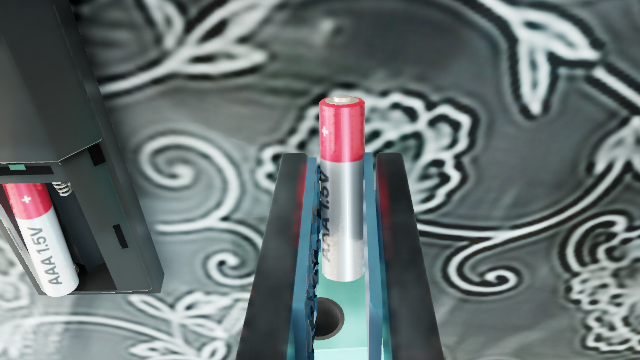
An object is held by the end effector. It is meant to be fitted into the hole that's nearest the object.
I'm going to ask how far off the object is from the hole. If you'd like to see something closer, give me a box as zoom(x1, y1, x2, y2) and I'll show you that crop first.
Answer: zoom(170, 70, 440, 340)
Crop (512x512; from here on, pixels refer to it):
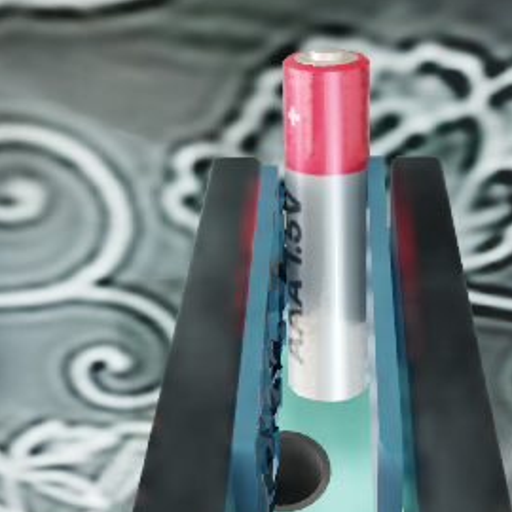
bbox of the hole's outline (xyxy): [243, 437, 322, 505]
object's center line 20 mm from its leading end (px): (327, 242)
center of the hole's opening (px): (282, 470)
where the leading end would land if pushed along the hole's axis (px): (330, 473)
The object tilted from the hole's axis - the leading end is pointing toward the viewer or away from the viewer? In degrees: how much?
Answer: 25° toward
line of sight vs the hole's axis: 33°
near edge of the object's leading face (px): (330, 405)
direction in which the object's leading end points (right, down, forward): [0.02, 0.94, 0.34]
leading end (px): (328, 386)
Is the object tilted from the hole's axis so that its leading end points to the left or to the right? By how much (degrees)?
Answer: 1° left
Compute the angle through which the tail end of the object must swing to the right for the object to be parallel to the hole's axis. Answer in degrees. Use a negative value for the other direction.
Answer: -1
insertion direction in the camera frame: [0.04, 0.71, 0.71]
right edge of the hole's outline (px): (323, 469)
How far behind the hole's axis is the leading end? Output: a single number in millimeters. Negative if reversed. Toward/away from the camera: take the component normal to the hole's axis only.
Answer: -0.8
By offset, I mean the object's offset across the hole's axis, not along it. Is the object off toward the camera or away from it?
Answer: toward
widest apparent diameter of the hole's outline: 80 px
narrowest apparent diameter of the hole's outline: 68 px
